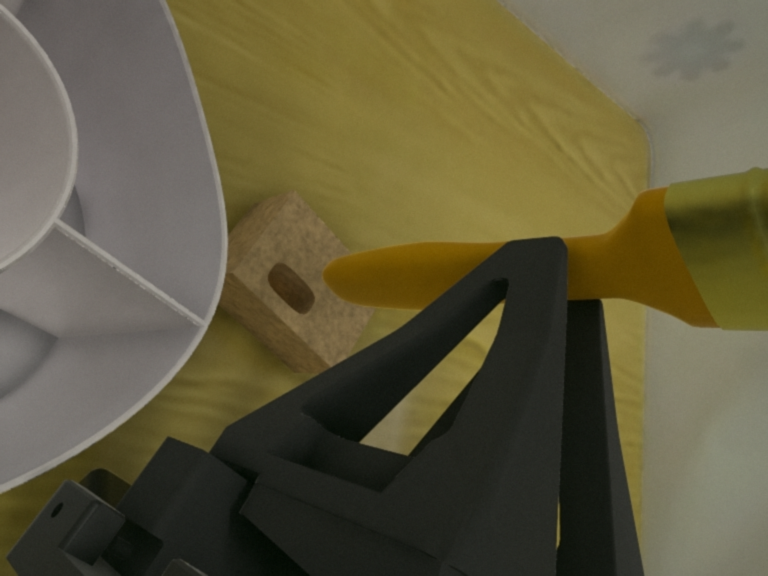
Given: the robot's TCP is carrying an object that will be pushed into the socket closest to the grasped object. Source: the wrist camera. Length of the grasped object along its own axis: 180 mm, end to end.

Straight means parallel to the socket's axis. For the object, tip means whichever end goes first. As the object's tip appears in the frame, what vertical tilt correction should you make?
Tip tilted down
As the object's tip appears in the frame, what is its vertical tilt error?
Tip tilted up
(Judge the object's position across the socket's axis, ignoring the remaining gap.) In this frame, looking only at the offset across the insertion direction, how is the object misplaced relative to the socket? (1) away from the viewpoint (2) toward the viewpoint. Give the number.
2
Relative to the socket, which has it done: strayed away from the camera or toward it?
toward
